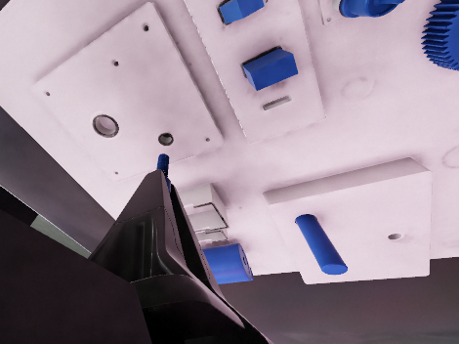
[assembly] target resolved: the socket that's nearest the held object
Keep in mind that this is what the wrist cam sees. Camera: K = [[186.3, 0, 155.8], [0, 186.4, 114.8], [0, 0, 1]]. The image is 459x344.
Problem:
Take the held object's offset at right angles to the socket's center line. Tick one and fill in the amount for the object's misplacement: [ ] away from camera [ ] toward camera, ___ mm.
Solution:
Away from camera, 3.7 mm
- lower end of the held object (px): (163, 157)
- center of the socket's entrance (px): (165, 139)
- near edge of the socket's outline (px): (166, 134)
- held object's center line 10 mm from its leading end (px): (162, 168)
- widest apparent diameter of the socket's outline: 11 px
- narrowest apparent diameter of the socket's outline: 9 px
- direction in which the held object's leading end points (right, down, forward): [0.12, -0.58, 0.81]
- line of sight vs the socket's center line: 37 degrees
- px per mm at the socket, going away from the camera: 1.0
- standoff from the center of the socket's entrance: 16.8 mm
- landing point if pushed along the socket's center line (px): (165, 143)
